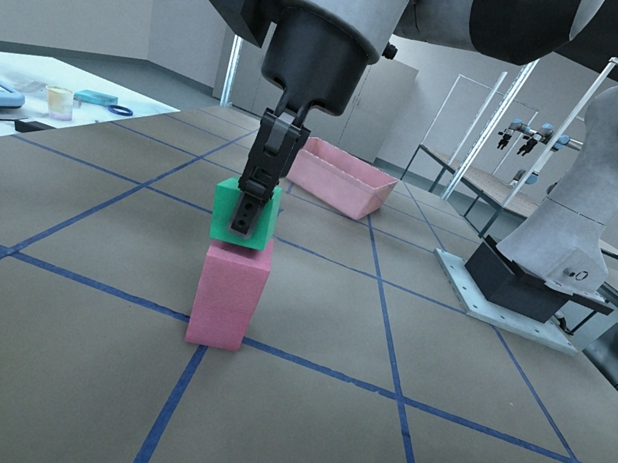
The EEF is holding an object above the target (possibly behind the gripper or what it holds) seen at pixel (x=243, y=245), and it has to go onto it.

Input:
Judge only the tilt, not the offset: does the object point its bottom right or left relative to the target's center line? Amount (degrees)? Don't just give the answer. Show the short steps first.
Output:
Bottom at [243, 235]
10 mm back along its center line: [245, 226]
If it were straight, that would be at [246, 227]
The difference has a component of 1.3 px left
At about 1.07 px/mm, that's 1.3 / 1.07 = 1.2 mm
Its top leans asin(1.2 / 10) = 7° that way, so its bottom points right
Answer: 7° right
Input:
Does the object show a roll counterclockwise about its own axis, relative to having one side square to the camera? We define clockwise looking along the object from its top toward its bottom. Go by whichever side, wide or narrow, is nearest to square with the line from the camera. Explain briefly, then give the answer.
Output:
Across its bottom, its midline runs from [218, 229] to [268, 241]
Square to the camera, that would run from [217, 231] to [269, 239]
So it's rolled about 13° clockwise
Answer: no
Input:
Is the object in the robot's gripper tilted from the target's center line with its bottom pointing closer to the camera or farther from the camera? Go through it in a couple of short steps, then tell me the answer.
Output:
Bottom at [243, 235]
10 mm back along its center line: [245, 226]
If it were straight, that would be at [246, 227]
The difference has a component of 0.8 px farther from the camera
At about 0.53 px/mm, that's 0.8 / 0.53 = 1.5 mm
Its top leans asin(1.5 / 10) = 9° that way, so its bottom points closer to the camera
Answer: closer
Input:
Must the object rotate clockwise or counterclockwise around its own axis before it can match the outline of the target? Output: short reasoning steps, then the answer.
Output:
Across its bottom, its midline runs from [218, 229] to [268, 241]
Matched to the target, that would run from [217, 231] to [269, 240]
So it's rolled about 11° clockwise
Answer: counterclockwise
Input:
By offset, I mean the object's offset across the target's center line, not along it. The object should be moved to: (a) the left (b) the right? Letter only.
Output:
b
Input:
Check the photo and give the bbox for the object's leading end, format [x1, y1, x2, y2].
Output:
[208, 222, 273, 251]
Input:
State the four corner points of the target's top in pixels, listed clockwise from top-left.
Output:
[219, 223], [273, 238], [270, 271], [205, 254]
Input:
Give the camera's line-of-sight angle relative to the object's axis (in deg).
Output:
67
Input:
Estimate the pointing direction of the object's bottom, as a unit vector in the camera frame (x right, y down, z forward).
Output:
[-0.23, 0.91, 0.33]
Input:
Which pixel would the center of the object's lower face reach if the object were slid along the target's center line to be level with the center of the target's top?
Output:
[240, 244]
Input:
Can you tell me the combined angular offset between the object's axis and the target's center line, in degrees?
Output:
11
